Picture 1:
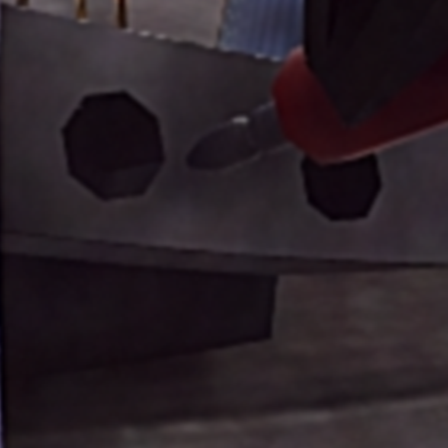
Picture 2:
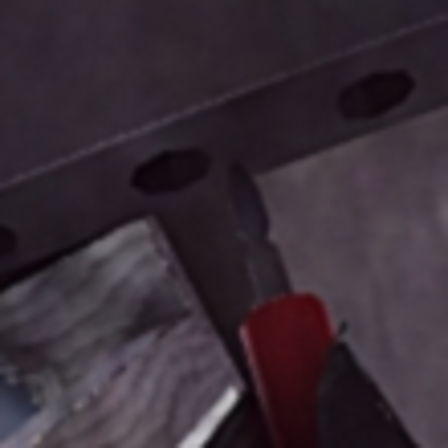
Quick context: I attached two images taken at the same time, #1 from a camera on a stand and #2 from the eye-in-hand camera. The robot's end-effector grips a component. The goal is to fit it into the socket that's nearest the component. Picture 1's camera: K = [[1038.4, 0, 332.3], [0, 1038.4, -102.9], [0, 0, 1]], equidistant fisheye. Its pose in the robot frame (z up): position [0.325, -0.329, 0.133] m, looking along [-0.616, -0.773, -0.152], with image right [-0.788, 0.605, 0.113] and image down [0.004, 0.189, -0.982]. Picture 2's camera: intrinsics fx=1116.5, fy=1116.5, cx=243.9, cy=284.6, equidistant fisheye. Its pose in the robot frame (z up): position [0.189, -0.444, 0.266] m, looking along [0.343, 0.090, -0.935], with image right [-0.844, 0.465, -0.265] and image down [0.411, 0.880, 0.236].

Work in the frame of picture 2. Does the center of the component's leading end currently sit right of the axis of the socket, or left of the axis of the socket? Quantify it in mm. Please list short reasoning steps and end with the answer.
Leading end at (234, 164), socket at (171, 171)
Gap along the axis ≈ 2.6 mm
Pushed straight in, it lands at (230, 152)
Its miss has a component of 61.8 px right
Scale that way ≈ 5.42 px/mm
Offset = 61.8 / 5.42 = 11.4 mm
Answer: 11.4 mm right
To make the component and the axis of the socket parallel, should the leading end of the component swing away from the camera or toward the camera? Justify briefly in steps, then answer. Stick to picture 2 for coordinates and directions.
If it were straight, the component would be seen about 62° from end-on
It's seen about 56° from end-on
Its rear end leans 62 - 56 = 6° toward the camera, so its leading end points away from the camera
Answer: toward
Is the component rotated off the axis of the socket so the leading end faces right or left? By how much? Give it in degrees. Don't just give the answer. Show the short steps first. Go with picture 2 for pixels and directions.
Leading end at (234, 164)
50 mm back along its center line: (312, 409)
If it were straight, that would be at (317, 417)
The difference has a component of 3.3 px left
At about 6.07 px/mm, that's 3.3 / 6.07 = 0.5 mm
Its rear end leans asin(0.5 / 50) = 1° that way, so its leading end points right
Answer: 1° right
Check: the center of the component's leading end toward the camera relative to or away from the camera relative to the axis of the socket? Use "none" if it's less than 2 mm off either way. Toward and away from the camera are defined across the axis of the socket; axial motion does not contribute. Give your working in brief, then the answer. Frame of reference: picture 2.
Picture 2: leading end at (234, 164), socket at (171, 171)
Picture 1: leading end at (193, 160), socket at (114, 145)
Let g be the gap along the axis, d the offset away from picture 2's camera, and s the offset to the right in picture 2
s ≈ 11.4 mm
In picture 2 it looks 1.9 mm out along the axis: 0.88 g + 0.48 d - 0.01 s = 1.9
In picture 1 it looks 5.0 mm across the axis (down is positive): 0.88 d + 0.47 s = 5.0
Solving: g = 2.5 mm, d = -0.4 mm
Answer: none
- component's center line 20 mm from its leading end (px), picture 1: (268, 129)
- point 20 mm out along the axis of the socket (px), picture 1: (180, 128)
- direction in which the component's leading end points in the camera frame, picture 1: [-0.58, 0.40, 0.70]
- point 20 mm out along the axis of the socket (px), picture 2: (200, 267)
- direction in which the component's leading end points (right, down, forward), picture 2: [-0.26, -0.85, 0.47]
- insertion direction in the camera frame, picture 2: [-0.28, -0.89, 0.37]
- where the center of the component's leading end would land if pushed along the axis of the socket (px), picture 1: (185, 162)
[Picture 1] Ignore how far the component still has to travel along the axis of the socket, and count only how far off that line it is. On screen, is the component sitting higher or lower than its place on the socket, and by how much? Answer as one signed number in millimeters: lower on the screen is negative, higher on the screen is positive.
-4.6 mm
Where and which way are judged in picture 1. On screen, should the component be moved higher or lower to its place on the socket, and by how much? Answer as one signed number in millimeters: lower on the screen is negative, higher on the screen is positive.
+4.6 mm
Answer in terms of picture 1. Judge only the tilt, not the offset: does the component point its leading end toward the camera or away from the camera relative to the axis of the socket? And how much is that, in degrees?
2° toward
